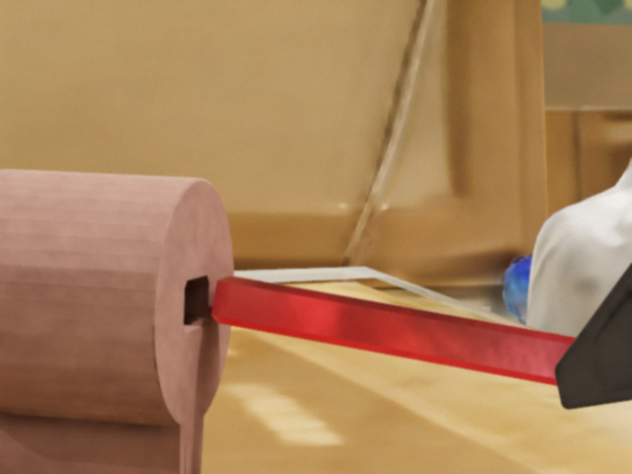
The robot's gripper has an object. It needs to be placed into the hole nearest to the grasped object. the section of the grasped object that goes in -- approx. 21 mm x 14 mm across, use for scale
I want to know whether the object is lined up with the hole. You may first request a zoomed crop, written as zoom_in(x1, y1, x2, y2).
zoom_in(120, 134, 460, 474)
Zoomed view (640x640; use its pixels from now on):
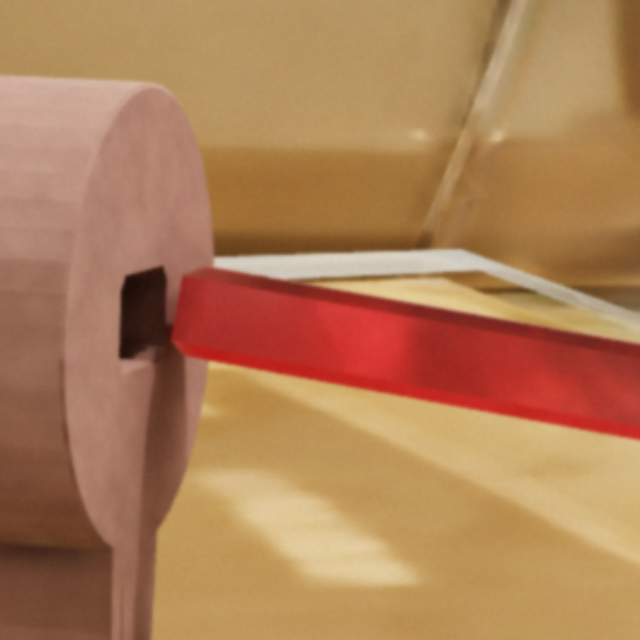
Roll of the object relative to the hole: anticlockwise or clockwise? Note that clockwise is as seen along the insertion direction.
Clockwise
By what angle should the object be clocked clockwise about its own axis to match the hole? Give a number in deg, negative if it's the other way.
-7
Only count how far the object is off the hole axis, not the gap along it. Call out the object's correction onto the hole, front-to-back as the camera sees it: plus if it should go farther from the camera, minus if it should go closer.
-14 mm
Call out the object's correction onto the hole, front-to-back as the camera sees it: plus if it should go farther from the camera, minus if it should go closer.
-14 mm
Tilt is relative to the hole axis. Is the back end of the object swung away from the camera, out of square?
Yes
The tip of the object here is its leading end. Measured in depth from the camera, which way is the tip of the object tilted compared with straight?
Toward the camera
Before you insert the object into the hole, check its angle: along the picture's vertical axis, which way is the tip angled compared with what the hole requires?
Up
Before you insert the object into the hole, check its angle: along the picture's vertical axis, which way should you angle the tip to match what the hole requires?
Down
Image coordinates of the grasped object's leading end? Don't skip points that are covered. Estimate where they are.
(187, 308)
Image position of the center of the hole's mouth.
(143, 319)
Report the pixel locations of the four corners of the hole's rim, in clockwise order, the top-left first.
(121, 276), (167, 264), (164, 359), (118, 375)
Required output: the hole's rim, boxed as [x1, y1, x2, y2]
[118, 264, 167, 375]
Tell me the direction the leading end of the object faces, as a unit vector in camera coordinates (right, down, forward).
[-0.96, -0.17, 0.24]
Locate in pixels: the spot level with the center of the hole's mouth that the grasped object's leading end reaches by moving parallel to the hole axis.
(172, 307)
